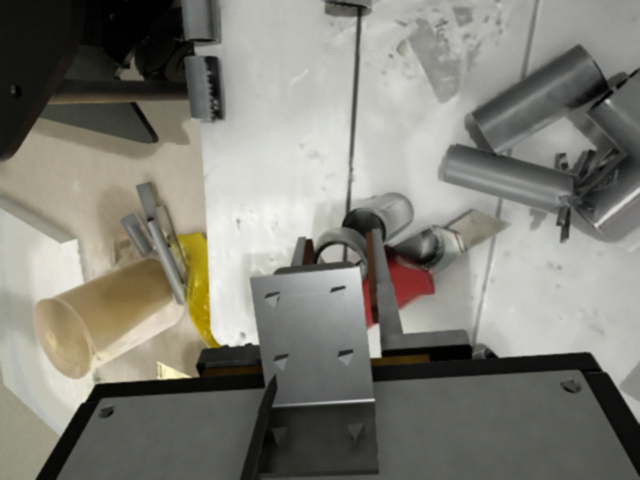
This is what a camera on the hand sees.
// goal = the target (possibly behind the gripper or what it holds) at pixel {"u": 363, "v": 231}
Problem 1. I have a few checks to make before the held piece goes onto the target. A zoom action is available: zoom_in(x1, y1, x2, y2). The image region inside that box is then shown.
zoom_in(270, 160, 410, 300)
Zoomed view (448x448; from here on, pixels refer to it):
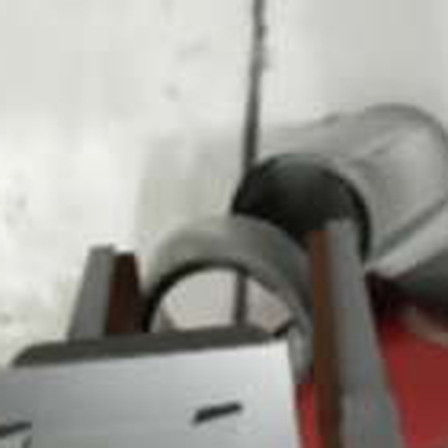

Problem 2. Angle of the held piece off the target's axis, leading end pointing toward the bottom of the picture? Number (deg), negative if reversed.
-3.3

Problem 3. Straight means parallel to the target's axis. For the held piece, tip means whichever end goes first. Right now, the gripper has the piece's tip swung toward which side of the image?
Left

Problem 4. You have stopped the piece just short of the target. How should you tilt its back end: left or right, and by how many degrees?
Left, 20.7°

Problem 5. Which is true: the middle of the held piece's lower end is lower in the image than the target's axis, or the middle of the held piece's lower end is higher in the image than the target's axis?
lower

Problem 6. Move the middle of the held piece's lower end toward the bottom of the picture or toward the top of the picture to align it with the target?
up

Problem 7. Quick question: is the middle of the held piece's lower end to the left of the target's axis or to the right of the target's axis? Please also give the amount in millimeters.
left, 4 mm

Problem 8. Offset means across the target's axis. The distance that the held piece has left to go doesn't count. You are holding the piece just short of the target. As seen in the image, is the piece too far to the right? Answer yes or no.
No

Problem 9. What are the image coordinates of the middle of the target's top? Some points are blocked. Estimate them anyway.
(298, 228)

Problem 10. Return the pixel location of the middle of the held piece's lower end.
(230, 289)

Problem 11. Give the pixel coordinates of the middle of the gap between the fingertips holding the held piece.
(226, 282)

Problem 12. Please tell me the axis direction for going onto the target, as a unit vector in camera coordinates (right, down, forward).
[0.44, -0.28, 0.85]

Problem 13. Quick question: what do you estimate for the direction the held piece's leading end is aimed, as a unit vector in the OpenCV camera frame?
[0.09, -0.37, 0.93]

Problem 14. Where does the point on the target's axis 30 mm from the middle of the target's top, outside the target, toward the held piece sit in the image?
(224, 282)

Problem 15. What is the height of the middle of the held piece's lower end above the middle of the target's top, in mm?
18 mm

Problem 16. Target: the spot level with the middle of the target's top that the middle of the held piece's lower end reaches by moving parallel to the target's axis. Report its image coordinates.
(273, 256)
